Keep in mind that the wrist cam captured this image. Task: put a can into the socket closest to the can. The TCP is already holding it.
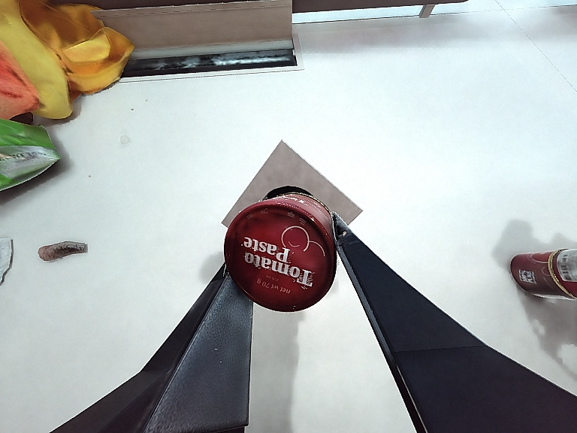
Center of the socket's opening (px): (290, 218)
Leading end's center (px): (294, 234)
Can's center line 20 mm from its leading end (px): (286, 245)
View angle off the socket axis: 19 deg
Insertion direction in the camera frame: [0.09, -0.30, 0.95]
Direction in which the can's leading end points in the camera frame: [0.26, -0.20, 0.95]
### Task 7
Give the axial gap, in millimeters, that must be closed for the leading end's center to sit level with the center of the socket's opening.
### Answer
Hard to tell at this size: roughly 32 to 48 mm. A closer look would settle it.
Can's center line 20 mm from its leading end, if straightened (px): (292, 249)
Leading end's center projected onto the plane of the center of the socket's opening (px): (297, 216)
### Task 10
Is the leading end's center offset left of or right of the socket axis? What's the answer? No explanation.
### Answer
Right
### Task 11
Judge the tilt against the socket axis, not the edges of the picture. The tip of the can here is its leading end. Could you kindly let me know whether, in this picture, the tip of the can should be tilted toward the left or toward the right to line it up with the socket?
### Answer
The tip should be tilted toward the left.
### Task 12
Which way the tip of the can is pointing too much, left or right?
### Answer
It points too much to the right.
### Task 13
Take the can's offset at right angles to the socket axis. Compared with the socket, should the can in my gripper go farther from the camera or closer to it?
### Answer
It should go farther from the camera.
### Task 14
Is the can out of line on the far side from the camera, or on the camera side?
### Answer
On the camera side, 3 mm.
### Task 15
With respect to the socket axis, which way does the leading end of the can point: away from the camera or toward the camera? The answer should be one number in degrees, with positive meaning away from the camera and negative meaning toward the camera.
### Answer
4
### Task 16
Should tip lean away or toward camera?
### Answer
toward
